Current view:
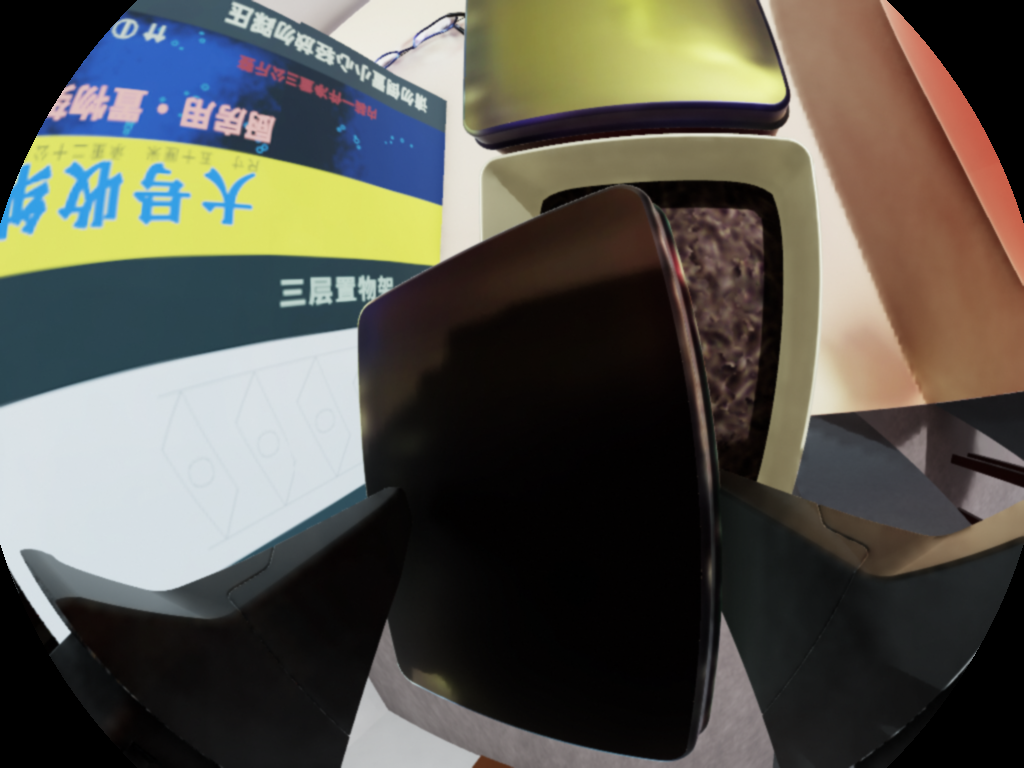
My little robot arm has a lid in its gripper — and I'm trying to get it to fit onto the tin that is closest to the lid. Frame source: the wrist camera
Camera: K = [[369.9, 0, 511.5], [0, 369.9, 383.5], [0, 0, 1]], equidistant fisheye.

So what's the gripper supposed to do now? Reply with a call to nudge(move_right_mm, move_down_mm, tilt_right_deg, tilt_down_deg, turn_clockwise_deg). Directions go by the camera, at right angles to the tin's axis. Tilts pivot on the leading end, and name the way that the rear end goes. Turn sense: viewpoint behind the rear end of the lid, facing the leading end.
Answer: nudge(22.9, -29.2, 8, 15, 16)
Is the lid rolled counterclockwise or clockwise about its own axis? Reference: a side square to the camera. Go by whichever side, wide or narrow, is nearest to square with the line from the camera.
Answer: Clockwise
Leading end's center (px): [512, 506]
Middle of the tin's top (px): [638, 377]
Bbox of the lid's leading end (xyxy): [380, 193, 706, 738]
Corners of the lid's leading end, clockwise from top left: [380, 311], [659, 193], [706, 738], [421, 666]
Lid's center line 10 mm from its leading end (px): [486, 515]
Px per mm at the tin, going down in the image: 4.0
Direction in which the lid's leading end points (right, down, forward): [0.57, 0.07, 0.82]
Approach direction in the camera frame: [0.47, -0.21, 0.86]
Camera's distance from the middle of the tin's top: 9.2 cm
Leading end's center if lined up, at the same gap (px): [620, 401]
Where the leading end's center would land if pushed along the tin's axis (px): [549, 468]
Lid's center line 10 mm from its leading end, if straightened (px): [490, 527]
